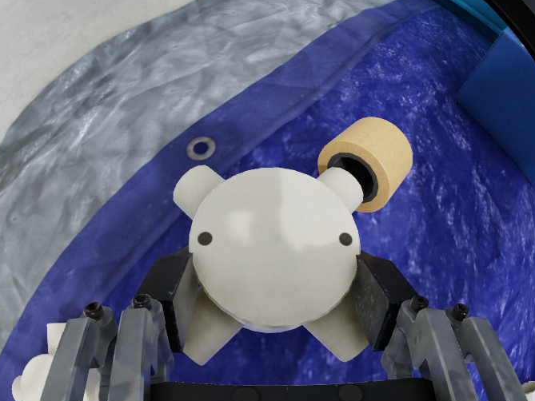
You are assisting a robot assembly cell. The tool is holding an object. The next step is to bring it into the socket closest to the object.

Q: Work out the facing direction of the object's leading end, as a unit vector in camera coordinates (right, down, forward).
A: [0.70, -0.68, 0.20]
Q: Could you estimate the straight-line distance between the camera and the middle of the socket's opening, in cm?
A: 15.8 cm
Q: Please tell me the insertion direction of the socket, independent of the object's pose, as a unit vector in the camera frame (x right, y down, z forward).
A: [0.67, -0.67, 0.32]
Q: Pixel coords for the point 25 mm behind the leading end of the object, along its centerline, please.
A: [314, 215]
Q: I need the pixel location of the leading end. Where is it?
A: [343, 186]
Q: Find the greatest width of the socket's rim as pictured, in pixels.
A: 49
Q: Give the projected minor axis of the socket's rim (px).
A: 34
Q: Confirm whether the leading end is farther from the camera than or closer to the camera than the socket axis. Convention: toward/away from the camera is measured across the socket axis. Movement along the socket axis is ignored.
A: farther
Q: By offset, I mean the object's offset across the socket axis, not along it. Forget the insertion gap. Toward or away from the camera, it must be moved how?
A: Toward the camera
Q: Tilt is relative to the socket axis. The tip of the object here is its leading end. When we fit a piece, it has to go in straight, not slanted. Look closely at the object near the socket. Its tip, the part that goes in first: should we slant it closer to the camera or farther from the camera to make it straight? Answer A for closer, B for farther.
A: B
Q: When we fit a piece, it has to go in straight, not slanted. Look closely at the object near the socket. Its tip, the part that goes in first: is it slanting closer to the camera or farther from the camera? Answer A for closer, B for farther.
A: A
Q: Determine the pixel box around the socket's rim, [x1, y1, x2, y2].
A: [331, 157, 373, 199]
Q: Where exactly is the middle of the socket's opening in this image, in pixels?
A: [351, 178]
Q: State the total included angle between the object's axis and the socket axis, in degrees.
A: 7
